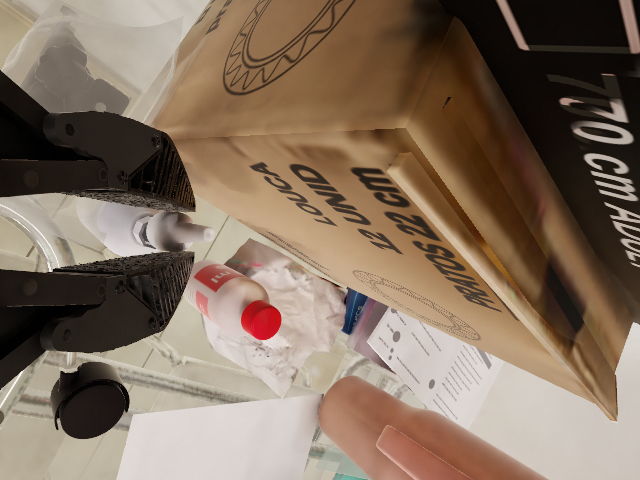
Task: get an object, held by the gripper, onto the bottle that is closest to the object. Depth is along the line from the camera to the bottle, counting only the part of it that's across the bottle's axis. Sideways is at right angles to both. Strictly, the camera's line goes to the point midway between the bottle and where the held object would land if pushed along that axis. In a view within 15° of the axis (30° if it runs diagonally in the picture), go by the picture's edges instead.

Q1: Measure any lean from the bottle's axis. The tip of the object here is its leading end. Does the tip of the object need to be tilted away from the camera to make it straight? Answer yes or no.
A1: yes

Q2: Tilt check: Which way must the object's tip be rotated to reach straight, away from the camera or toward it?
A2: The tip must be rotated 3° away from the camera.

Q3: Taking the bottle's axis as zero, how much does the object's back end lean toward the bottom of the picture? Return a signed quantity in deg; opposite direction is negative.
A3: -10

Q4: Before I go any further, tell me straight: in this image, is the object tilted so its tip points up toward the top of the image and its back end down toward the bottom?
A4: No

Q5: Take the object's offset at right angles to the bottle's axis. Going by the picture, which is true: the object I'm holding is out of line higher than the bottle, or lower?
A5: higher

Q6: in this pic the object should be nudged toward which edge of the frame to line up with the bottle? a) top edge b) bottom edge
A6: b

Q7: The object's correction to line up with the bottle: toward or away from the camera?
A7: Toward

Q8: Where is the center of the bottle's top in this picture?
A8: (154, 234)

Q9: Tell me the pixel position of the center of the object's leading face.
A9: (165, 231)

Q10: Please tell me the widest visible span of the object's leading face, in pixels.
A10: 40

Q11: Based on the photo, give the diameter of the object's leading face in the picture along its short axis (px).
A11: 38

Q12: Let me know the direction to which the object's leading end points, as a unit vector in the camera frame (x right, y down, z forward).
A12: [-0.72, -0.05, 0.70]

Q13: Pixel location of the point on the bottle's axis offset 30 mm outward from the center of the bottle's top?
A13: (175, 245)

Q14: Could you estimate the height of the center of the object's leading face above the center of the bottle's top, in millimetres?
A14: 1.7

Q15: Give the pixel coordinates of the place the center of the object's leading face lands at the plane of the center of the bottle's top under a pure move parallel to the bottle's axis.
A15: (164, 230)

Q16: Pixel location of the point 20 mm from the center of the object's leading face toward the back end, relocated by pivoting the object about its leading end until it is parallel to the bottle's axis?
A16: (179, 238)
